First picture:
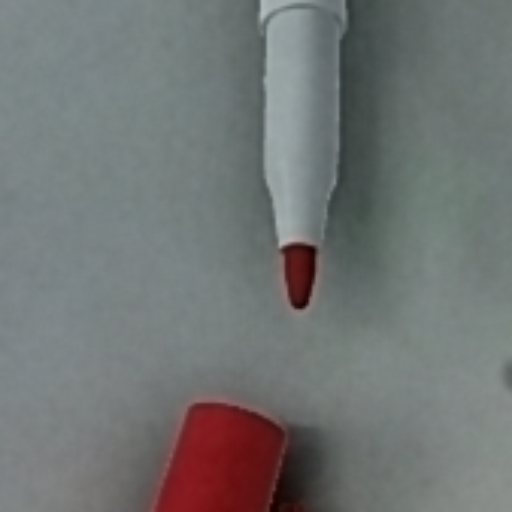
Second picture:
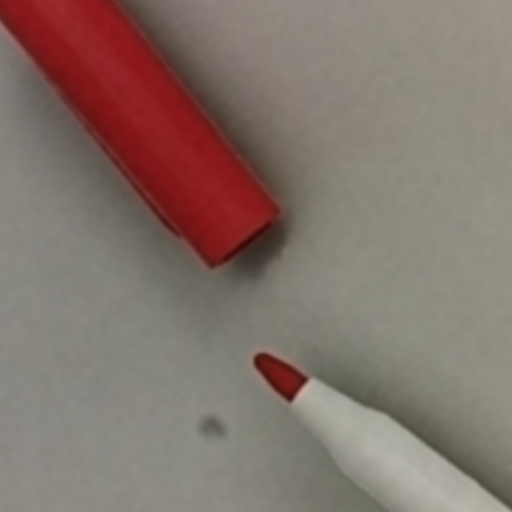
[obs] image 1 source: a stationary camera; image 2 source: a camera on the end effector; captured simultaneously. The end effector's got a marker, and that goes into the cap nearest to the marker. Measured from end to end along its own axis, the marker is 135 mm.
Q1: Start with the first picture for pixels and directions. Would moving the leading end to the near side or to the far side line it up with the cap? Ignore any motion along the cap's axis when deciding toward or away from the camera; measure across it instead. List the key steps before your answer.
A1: The first picture: leading end at (299, 309), cap at (237, 421)
The second picture: leading end at (255, 355), cap at (247, 241)
Let g be the gap along the axis, d the offset away from the first picture's camera, and s the offset to the right in the first picture
s ≈ 2.8 mm
In the first picture it looks 12.5 mm out along the axis: 0.96 g - 0.27 d = 12.5
In the second picture it looks -7.5 mm across the axis (right is positive): 0.67 d - 0.75 s = -7.5
Solving: g = 10.8 mm, d = -8.1 mm
Final answer: Far side

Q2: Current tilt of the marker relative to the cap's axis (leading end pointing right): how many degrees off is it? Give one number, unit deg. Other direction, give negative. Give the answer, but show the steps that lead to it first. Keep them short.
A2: Leading end at (299, 309)
30 mm back along its center line: (302, 65)
If it were straight, that would be at (368, 71)
The difference has a component of 65.0 px left
At about 8.7 px/mm, that's 65.0 / 8.7 = 7.5 mm
Its back end leans asin(7.5 / 30) = 14° that way, so its leading end points right
Final answer: 14

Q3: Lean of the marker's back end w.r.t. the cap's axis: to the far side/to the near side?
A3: Far side
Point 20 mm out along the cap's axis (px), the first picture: (289, 251)
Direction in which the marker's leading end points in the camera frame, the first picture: [0.00, 0.84, -0.54]
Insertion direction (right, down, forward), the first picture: [-0.25, 0.82, -0.51]
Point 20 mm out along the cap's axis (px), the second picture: (356, 375)
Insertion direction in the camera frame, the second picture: [-0.64, -0.77, 0.01]
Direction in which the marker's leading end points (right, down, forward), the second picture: [-0.78, -0.61, 0.14]
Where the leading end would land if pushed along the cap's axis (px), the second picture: (195, 282)
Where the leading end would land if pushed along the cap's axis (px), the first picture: (271, 407)
